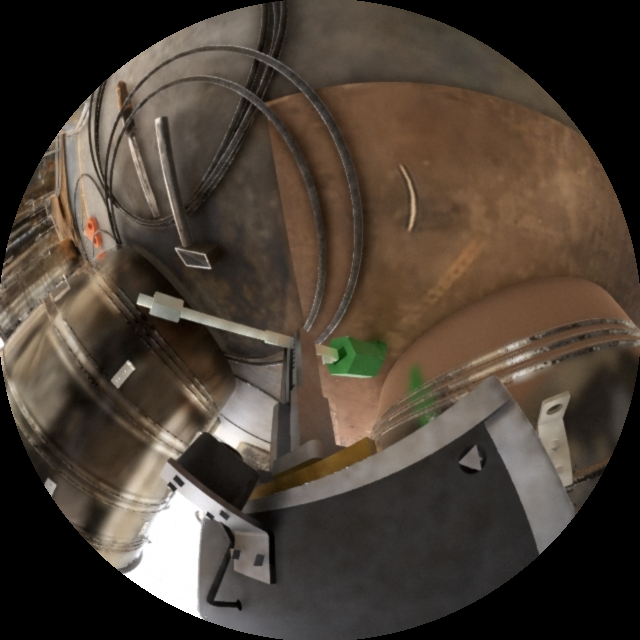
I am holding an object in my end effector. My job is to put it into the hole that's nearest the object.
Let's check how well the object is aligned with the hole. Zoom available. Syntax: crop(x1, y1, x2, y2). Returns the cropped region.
crop(290, 320, 390, 420)
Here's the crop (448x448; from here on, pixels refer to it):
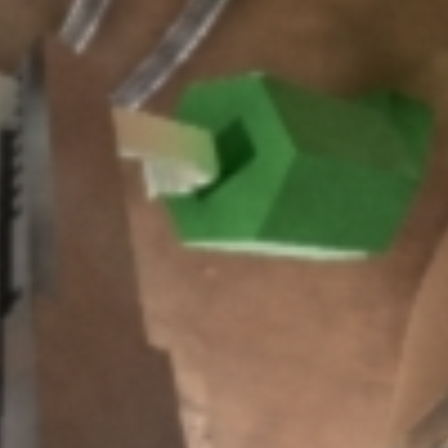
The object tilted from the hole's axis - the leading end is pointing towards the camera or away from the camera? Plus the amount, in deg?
0 deg
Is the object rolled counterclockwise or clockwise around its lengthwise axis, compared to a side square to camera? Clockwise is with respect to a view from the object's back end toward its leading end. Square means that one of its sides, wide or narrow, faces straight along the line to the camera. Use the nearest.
counterclockwise
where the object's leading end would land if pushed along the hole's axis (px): (204, 169)
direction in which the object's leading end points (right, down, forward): [0.70, 0.26, 0.66]
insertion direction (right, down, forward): [0.70, 0.25, 0.67]
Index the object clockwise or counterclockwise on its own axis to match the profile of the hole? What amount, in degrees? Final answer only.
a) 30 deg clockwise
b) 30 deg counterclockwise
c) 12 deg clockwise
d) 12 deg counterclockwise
d
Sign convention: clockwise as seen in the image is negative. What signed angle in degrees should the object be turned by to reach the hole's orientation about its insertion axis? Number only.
12
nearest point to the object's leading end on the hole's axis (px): (211, 158)
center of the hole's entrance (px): (219, 159)
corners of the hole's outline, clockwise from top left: (182, 163), (239, 115), (258, 155), (199, 203)
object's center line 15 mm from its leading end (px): (140, 155)
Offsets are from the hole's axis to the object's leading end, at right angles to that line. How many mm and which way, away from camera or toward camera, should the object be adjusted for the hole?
3.3 mm toward the camera.
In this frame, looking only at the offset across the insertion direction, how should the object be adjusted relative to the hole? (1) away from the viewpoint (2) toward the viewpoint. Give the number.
2
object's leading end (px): (195, 168)
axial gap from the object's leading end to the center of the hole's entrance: 2.3 mm
